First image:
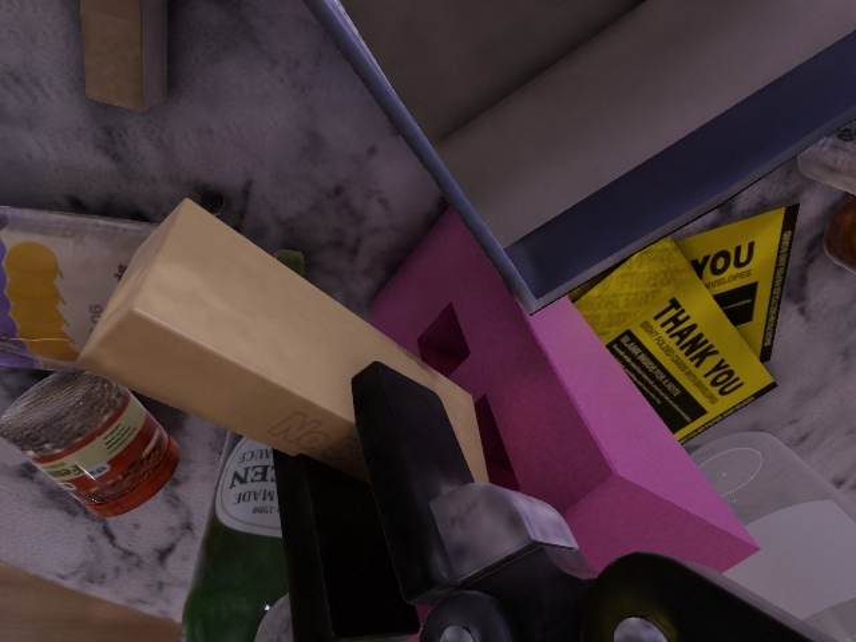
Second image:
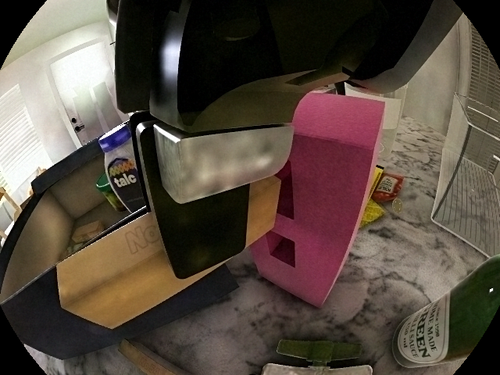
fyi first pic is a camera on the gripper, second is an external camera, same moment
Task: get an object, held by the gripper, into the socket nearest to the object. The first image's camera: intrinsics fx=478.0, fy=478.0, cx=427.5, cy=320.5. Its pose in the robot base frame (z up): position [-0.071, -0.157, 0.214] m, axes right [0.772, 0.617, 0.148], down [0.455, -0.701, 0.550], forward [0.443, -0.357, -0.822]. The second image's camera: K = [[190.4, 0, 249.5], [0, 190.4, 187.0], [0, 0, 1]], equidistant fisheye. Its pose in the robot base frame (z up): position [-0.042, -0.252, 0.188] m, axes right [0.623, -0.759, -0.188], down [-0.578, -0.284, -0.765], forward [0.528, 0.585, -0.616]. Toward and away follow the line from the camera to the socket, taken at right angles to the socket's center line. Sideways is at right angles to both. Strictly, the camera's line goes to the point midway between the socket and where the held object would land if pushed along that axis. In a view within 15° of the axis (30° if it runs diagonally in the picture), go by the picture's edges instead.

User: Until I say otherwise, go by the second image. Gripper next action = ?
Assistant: Swing the object's back end 12 degrees right, pivoting on its leading end. Twist it 10 degrees counterclockwise, as seen from its back end. Then slide it straight in.

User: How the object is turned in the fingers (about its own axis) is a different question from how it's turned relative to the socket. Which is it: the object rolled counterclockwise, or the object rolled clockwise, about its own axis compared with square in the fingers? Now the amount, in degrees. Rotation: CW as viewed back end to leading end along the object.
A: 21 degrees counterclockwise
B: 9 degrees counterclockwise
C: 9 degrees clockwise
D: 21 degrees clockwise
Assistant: C
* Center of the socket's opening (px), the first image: [474, 460]
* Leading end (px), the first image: [456, 452]
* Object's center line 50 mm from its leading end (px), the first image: [281, 355]
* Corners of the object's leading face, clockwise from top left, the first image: [427, 420], [472, 395], [492, 493], [438, 517]
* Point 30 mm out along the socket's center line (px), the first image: [370, 414]
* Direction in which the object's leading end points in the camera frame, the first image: [0.64, 0.50, 0.59]
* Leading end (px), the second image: [264, 196]
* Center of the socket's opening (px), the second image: [272, 187]
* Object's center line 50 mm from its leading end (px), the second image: [142, 268]
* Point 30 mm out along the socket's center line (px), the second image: [219, 240]
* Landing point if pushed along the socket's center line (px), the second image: [272, 187]
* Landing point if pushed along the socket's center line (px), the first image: [474, 460]
